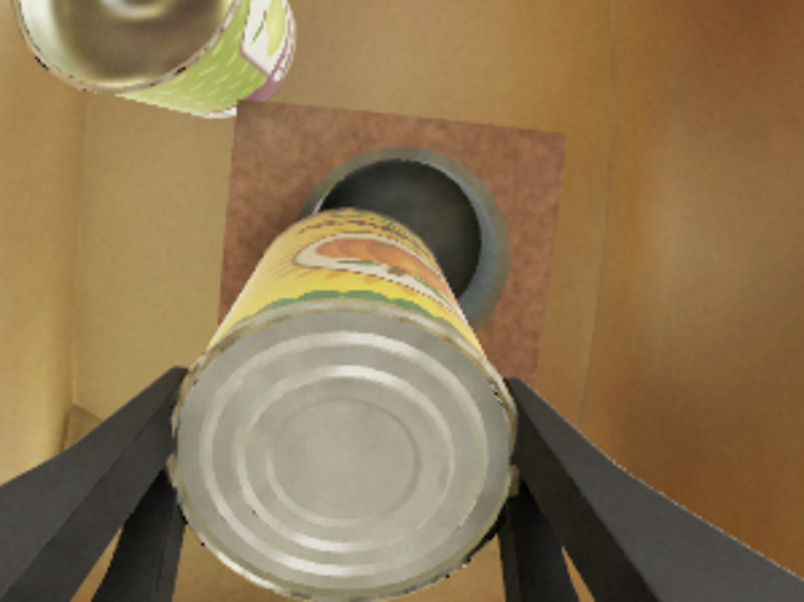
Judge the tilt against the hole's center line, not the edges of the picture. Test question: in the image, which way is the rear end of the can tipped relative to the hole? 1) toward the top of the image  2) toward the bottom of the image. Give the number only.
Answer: 2
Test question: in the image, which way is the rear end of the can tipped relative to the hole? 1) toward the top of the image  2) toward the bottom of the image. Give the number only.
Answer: 2
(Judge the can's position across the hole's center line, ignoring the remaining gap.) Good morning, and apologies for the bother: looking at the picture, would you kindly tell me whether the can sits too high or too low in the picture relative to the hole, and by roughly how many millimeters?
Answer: Too low, by 12 mm
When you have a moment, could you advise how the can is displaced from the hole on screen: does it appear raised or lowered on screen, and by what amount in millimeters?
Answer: Lowered, 12 mm
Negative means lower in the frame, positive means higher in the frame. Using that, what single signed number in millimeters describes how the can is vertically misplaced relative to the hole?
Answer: -12 mm
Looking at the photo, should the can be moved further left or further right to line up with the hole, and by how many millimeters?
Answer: Further right, 15 mm
